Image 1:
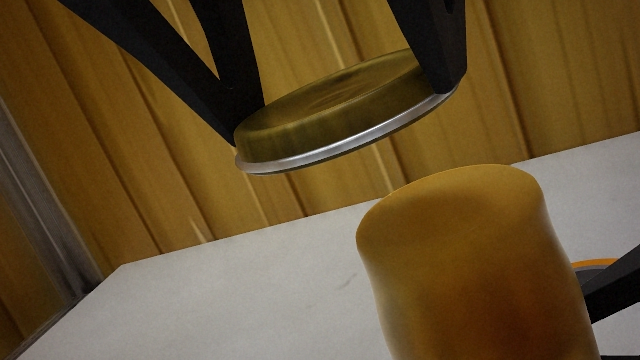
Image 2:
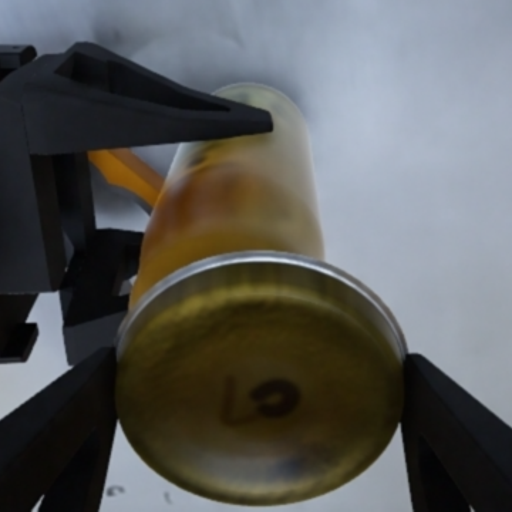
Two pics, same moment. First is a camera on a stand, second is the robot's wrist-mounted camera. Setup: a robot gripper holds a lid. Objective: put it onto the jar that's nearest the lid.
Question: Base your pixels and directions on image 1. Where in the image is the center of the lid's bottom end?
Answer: (347, 122)
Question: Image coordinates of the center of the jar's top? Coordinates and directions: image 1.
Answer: (439, 199)
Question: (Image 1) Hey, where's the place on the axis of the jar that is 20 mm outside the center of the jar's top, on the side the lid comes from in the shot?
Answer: (416, 133)
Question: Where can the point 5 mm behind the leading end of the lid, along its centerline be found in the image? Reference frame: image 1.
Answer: (340, 104)
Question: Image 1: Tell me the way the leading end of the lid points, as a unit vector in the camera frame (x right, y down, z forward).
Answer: [0.38, 0.88, 0.28]
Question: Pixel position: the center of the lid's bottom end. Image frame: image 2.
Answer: (260, 372)
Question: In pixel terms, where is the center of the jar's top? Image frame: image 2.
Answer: (225, 329)
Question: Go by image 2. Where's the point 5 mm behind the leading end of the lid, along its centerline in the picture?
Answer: (260, 391)
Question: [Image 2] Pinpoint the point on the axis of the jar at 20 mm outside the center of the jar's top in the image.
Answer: (218, 387)
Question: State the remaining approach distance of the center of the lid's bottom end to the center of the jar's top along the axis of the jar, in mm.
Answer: 31 mm
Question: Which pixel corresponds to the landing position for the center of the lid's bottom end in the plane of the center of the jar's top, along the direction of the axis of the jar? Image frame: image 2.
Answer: (264, 282)
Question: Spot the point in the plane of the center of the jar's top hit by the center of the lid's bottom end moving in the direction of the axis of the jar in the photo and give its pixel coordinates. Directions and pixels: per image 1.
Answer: (388, 230)
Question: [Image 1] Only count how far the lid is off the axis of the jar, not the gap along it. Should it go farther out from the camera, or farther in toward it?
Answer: Farther out from the camera, 9 mm.
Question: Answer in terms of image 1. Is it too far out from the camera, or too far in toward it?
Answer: Too far in toward the camera, 9 mm.
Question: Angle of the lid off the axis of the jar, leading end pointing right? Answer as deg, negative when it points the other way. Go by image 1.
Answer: 1
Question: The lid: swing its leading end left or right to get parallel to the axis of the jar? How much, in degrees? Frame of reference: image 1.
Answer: 1° left
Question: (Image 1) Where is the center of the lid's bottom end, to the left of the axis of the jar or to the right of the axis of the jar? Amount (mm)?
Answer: 16 mm left
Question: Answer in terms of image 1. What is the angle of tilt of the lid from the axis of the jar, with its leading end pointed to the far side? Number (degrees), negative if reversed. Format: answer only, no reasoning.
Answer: 1
